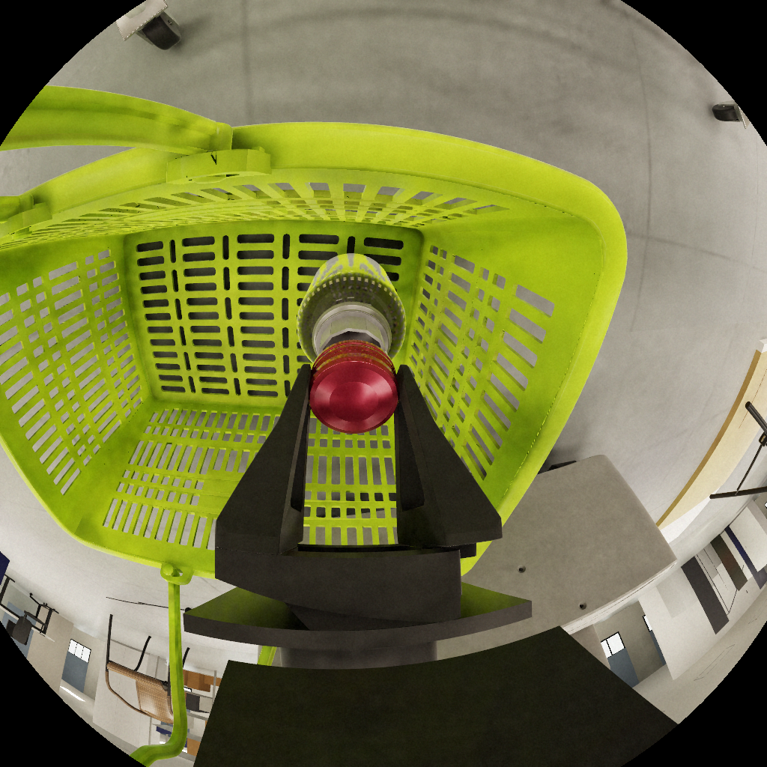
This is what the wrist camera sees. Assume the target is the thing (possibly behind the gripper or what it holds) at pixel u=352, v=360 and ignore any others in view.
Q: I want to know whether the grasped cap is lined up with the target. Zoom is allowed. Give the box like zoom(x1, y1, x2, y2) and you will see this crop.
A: zoom(280, 290, 420, 430)
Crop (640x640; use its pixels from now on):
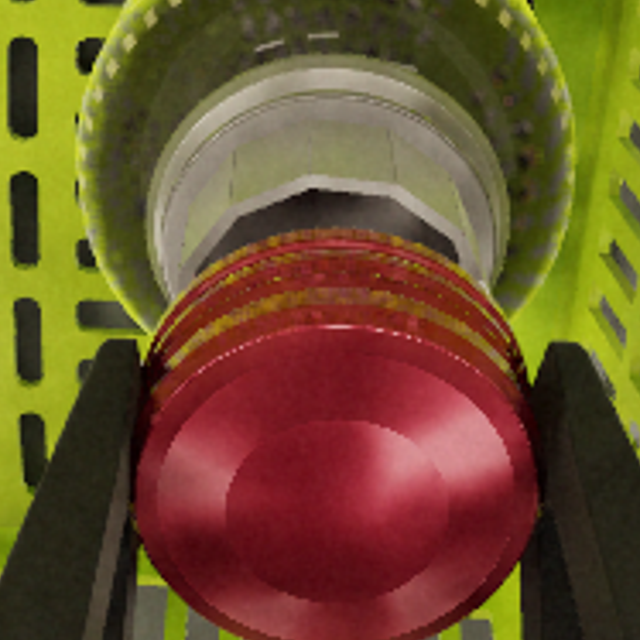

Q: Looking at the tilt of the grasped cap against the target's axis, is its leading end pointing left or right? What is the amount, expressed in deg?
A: 0°

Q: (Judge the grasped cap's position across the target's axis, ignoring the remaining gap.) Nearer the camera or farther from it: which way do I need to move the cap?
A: Nearer the camera.
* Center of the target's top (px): (331, 324)
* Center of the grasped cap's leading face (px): (332, 397)
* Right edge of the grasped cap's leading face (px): (524, 389)
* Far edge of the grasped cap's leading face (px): (339, 550)
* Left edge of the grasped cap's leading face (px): (141, 406)
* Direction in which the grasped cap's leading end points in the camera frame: [-0.11, -0.54, 0.84]

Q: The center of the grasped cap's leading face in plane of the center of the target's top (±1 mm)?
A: No
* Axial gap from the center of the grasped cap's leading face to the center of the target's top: 7.1 mm
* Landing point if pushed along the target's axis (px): (331, 362)
